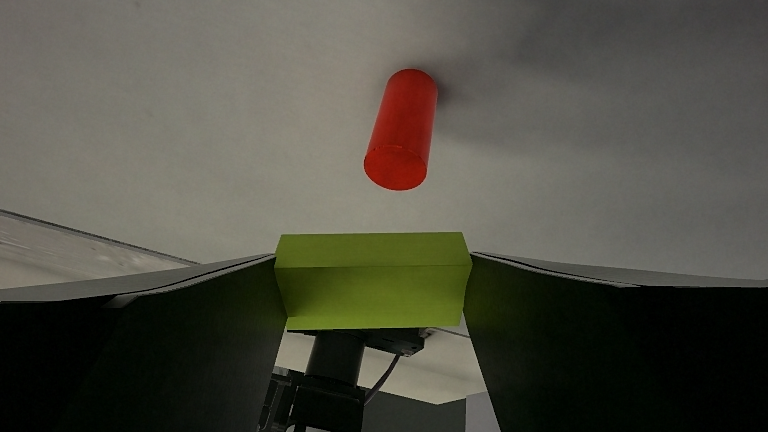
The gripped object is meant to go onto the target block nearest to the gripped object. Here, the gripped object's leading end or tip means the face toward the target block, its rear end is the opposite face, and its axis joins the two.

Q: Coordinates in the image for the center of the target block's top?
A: (394, 170)

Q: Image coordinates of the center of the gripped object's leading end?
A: (372, 265)

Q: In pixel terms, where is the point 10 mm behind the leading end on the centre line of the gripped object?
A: (372, 291)

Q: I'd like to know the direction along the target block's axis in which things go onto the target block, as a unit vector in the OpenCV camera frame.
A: [0.17, -0.80, 0.58]

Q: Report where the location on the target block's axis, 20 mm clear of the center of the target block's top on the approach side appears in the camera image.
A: (385, 211)

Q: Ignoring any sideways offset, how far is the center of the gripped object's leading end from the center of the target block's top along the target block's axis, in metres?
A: 0.0433 m

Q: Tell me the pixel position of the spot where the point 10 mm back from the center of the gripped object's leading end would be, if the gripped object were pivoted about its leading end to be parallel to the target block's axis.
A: (366, 296)

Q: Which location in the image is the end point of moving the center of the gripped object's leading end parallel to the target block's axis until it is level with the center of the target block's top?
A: (395, 163)

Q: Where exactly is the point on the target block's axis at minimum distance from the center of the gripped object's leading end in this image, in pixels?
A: (372, 271)

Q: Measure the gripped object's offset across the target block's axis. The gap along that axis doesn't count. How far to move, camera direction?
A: 3.8 mm away from the camera.

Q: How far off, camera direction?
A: 3.8 mm too close to the camera.

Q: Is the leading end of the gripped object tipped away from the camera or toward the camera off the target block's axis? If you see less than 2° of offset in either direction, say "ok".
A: away

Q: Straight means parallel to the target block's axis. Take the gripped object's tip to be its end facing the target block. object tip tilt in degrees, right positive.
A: -9
